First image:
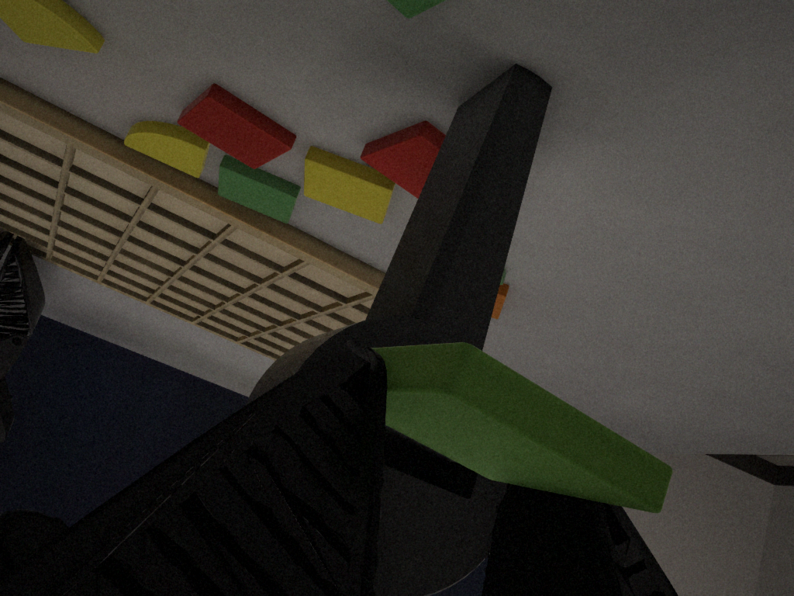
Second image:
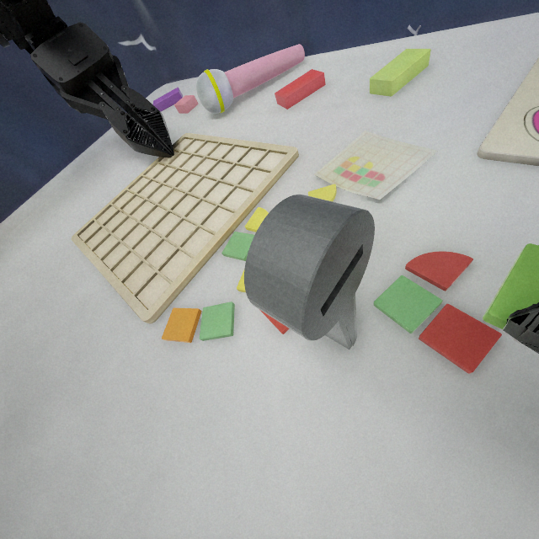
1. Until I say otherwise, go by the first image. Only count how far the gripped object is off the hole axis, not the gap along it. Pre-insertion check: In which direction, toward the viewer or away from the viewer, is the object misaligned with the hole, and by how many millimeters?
Toward the viewer, 16.8 mm
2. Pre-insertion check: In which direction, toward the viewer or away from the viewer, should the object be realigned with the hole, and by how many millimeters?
Away from the viewer, 16.8 mm
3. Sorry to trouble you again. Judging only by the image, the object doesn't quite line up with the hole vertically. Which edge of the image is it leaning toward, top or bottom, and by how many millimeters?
Top, 4.6 mm
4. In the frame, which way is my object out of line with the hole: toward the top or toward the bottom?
top
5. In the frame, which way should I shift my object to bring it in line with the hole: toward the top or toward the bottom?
bottom
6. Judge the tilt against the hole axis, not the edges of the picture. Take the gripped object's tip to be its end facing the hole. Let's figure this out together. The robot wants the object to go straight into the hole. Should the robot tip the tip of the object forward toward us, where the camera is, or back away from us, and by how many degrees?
Back away from us, 5 degrees.
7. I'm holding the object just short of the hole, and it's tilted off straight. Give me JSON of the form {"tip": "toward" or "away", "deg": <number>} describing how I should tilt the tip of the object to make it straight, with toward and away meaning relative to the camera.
{"tip": "away", "deg": 5}
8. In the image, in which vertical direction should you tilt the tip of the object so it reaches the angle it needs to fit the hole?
Down
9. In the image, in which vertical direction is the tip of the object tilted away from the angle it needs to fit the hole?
Up
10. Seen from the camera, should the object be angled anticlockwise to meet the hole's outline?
Yes
